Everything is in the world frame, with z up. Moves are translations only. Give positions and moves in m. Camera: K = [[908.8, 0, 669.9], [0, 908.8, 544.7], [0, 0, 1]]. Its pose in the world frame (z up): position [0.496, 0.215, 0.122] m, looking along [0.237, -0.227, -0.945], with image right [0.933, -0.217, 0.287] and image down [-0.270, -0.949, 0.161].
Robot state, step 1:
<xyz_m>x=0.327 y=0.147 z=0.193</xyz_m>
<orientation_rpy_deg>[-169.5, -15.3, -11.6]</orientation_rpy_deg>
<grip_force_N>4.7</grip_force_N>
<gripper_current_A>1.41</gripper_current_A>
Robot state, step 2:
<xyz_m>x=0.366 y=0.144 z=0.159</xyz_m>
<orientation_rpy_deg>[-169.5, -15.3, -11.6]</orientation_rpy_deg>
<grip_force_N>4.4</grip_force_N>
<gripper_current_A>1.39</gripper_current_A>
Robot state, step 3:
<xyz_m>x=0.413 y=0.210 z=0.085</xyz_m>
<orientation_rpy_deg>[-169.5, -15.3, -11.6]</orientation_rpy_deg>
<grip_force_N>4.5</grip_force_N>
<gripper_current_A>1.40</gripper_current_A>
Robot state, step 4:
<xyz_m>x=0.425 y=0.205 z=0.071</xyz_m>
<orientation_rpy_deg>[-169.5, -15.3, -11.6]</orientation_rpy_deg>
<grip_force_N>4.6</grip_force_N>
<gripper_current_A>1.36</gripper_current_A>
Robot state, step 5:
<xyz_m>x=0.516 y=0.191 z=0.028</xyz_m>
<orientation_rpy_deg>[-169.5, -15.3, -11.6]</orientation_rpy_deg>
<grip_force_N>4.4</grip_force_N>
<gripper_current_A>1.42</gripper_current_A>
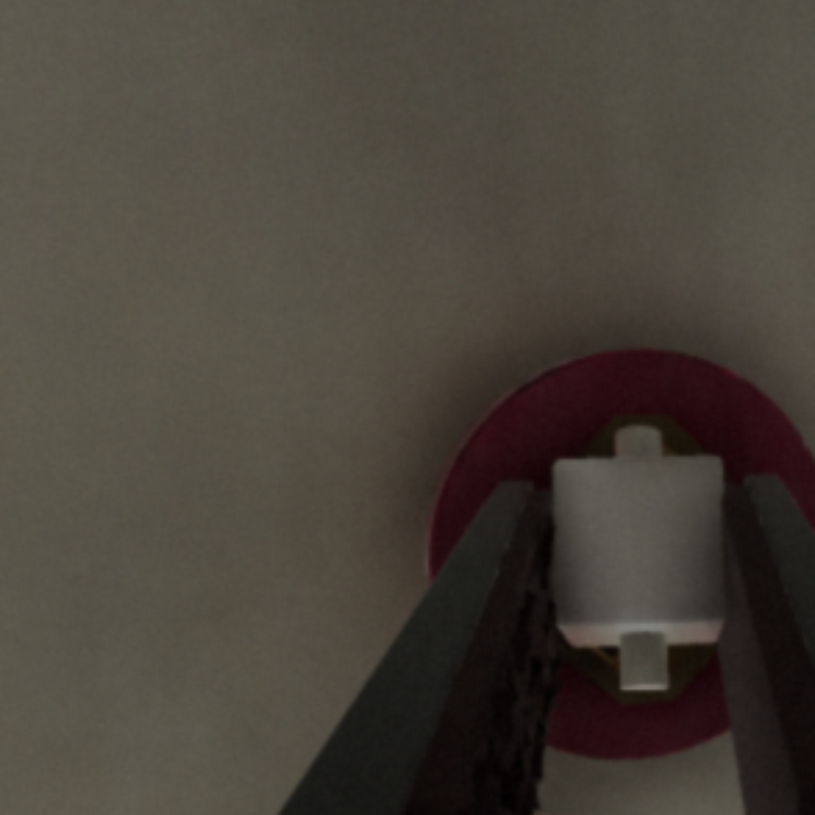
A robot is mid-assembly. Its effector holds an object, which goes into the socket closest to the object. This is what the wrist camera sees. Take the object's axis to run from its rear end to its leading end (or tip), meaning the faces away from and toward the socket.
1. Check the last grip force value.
4.4 N

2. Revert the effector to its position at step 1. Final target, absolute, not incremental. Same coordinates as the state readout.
x=0.327 y=0.147 z=0.193

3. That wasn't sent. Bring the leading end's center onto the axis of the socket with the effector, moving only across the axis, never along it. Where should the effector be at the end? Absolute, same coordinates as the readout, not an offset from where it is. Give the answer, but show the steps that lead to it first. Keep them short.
Now at x=0.516 y=0.191 z=0.028
Move by x=0.002 y=-0.001 z=0.000
x: 0.516 + 0.002 = 0.518
y: 0.191 - 0.001 = 0.190
z: 0.028 + 0.000 = 0.028
=> x=0.518 y=0.190 z=0.028
